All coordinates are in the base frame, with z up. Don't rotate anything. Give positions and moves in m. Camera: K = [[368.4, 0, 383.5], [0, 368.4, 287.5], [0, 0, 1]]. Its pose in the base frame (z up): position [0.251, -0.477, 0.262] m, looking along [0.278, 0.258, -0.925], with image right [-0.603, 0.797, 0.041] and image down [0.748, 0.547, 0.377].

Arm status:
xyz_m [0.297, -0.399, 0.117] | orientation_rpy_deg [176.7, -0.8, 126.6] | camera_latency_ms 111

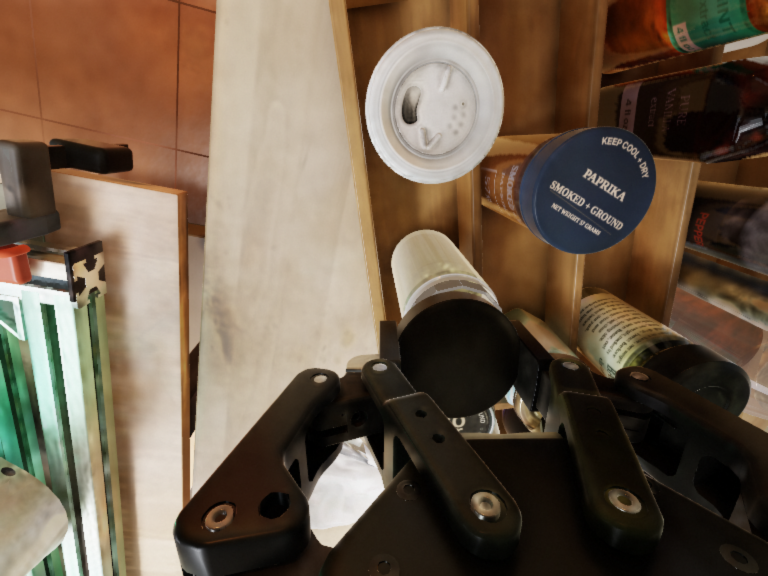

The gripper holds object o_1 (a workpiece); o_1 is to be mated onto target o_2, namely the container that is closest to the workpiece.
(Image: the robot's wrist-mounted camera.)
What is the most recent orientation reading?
[176.7, -0.8, 126.6]
